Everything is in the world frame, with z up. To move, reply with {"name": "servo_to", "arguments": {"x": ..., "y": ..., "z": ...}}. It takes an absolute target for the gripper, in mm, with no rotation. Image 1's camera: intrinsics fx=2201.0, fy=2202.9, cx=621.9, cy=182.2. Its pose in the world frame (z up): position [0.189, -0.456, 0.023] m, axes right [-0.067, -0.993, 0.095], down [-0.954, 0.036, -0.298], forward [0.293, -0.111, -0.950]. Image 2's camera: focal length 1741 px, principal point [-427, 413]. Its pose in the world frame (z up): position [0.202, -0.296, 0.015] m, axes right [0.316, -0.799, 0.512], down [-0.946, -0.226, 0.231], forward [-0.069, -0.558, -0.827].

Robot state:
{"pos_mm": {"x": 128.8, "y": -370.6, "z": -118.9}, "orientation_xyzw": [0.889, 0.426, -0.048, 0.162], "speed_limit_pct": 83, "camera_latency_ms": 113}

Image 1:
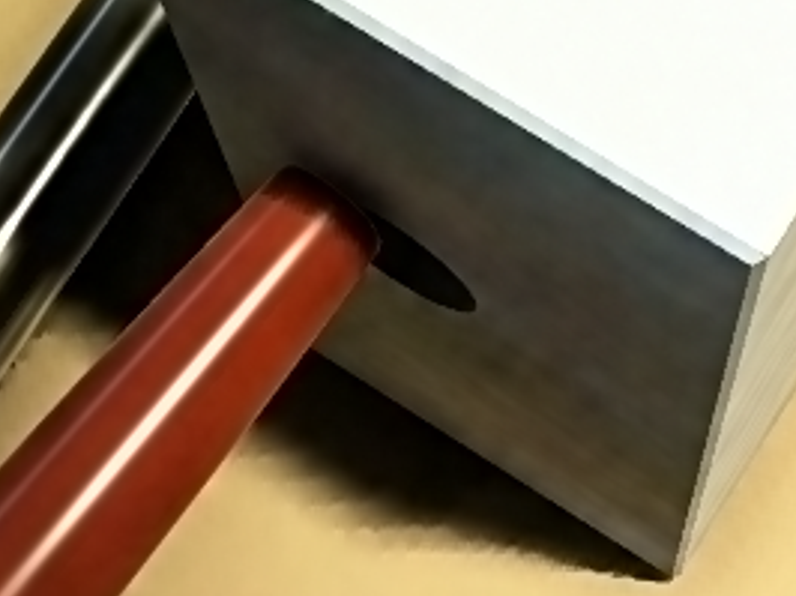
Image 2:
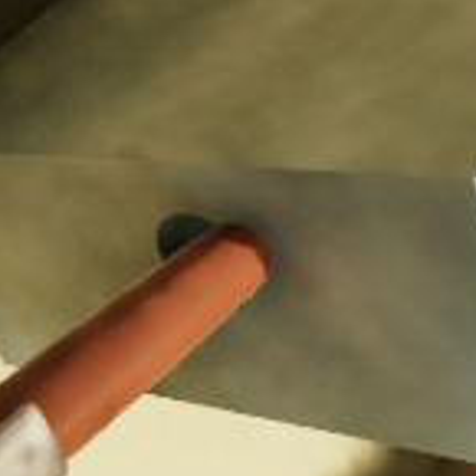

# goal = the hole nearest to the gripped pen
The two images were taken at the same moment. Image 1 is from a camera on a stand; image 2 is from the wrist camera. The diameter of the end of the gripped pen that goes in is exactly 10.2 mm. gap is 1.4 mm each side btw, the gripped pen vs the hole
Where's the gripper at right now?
{"x": 128.8, "y": -370.6, "z": -118.9}
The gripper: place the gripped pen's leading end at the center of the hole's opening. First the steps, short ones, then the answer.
Now at {"x": 128.8, "y": -370.6, "z": -118.9}
Move by {"x": -1.4, "y": -3.2, "z": -6.8}
x: 128.8 - 1.4 = 127.4
y: -370.6 - 3.2 = -373.8
z: -118.9 - 6.8 = -125.7
Answer: {"name": "servo_to", "arguments": {"x": 127.4, "y": -373.8, "z": -125.7}}
